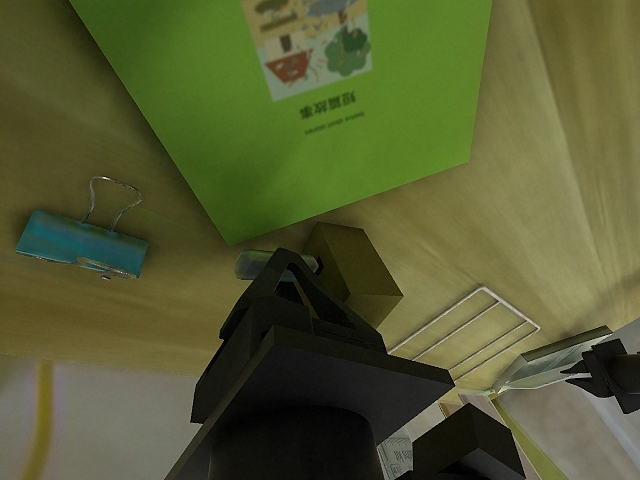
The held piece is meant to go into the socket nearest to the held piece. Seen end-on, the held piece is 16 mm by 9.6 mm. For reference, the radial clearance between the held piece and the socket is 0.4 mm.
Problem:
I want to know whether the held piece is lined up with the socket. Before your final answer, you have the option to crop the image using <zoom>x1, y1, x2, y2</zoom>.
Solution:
<zoom>190, 160, 340, 310</zoom>
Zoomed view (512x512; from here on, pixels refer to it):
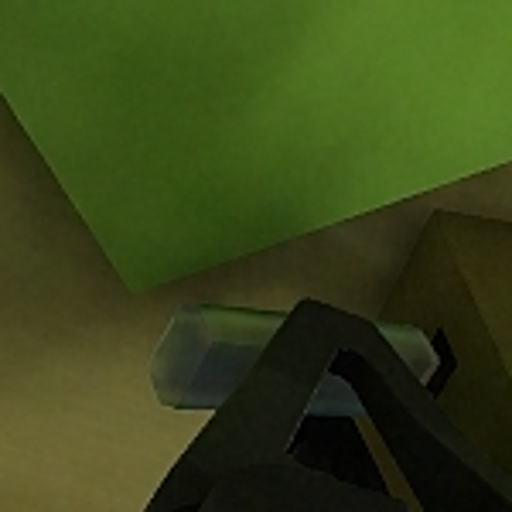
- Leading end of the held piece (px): (414,373)
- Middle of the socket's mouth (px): (431,375)
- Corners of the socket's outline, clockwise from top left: (440,324), (457,364), (421,425), (406,385)
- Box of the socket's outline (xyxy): [406, 324, 457, 425]
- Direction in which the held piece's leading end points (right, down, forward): [0.76, 0.12, 0.64]
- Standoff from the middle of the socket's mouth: 2.8 mm
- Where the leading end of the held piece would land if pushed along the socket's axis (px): (427,374)
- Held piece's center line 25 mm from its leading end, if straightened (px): (291,362)
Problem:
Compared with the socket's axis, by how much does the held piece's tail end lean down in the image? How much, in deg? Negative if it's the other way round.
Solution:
0
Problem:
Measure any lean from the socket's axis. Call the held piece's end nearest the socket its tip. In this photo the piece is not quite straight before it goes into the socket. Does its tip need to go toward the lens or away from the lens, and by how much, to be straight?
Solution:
Toward the lens, 10°
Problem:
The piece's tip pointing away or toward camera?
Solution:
away
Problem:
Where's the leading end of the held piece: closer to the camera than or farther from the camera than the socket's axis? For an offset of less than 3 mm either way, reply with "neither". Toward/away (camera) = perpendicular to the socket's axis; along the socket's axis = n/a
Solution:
neither
